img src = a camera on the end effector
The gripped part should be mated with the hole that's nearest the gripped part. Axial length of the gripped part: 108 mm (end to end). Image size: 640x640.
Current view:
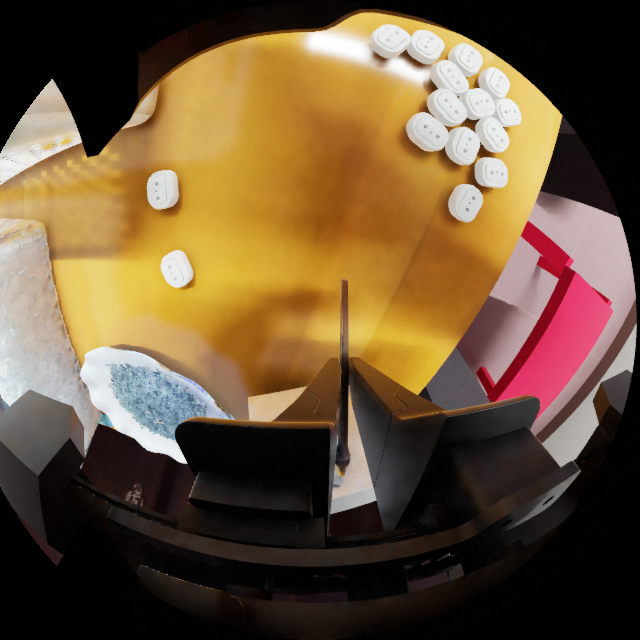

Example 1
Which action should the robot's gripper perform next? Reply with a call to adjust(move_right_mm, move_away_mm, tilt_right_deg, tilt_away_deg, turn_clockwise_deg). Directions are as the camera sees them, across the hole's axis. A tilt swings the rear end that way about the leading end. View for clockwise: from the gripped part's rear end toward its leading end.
adjust(-3.5, -3.2, 0, -21, 0)
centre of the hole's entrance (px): (335, 480)
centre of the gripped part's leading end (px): (341, 473)
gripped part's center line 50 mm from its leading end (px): (343, 402)
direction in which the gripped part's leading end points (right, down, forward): [0.02, 0.98, 0.21]
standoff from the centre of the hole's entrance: 2.9 mm
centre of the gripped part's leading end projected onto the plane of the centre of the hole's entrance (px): (341, 475)
